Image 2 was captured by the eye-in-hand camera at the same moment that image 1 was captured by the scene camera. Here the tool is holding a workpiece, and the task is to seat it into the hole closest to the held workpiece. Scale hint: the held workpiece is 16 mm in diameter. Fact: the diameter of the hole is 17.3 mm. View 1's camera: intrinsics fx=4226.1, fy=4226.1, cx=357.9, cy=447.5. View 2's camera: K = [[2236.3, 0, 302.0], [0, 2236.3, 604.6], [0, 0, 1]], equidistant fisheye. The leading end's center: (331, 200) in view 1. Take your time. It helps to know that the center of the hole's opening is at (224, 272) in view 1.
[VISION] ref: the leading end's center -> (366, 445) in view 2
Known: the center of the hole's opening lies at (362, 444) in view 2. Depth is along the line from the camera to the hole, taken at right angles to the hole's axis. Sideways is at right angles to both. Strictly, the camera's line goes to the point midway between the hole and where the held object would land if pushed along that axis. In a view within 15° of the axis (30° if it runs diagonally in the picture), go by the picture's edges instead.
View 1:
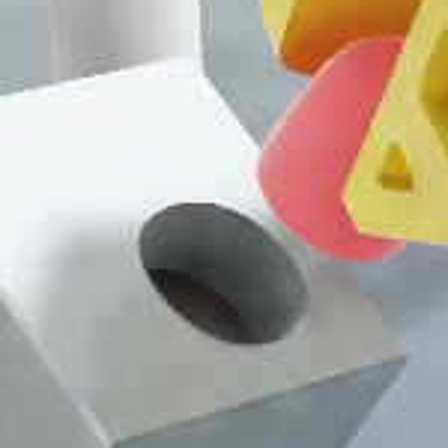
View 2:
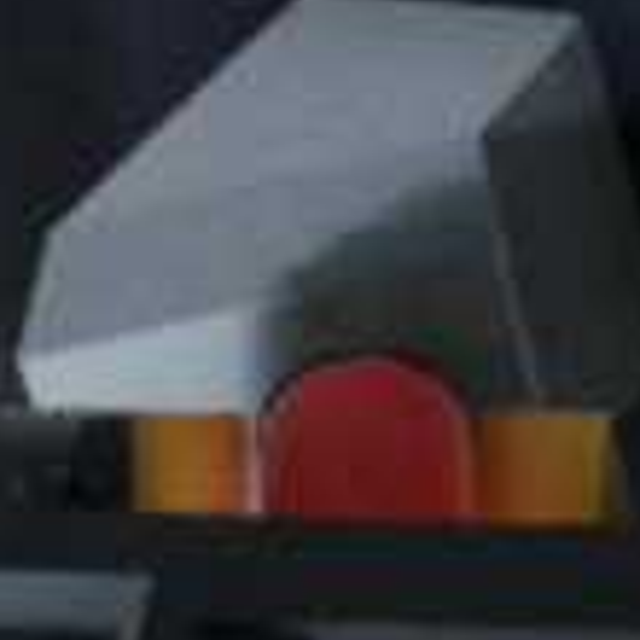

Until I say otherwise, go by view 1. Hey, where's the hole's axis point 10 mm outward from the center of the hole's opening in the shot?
(269, 204)
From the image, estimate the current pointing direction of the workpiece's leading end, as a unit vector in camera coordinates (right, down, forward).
[-0.45, 0.61, 0.65]
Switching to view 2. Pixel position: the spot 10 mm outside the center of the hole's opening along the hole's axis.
(363, 509)
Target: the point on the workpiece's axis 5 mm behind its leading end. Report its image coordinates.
(365, 480)
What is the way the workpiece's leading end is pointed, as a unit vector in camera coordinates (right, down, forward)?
[0.03, -0.57, 0.82]
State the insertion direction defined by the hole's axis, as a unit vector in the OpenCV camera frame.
[0.01, -0.58, 0.82]
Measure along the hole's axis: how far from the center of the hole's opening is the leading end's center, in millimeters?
11 mm
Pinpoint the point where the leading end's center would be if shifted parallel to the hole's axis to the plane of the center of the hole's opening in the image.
(364, 375)
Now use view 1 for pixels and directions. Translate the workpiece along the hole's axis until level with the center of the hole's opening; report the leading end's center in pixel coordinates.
(280, 273)
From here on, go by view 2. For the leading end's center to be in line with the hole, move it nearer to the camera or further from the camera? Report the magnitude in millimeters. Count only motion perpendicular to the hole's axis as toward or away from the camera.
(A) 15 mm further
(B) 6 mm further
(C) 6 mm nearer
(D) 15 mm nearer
B
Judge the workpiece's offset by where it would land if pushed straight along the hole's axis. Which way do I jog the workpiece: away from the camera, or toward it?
away
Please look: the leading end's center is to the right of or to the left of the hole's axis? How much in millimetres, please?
0 mm
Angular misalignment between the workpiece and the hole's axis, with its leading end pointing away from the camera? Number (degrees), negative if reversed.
0.3
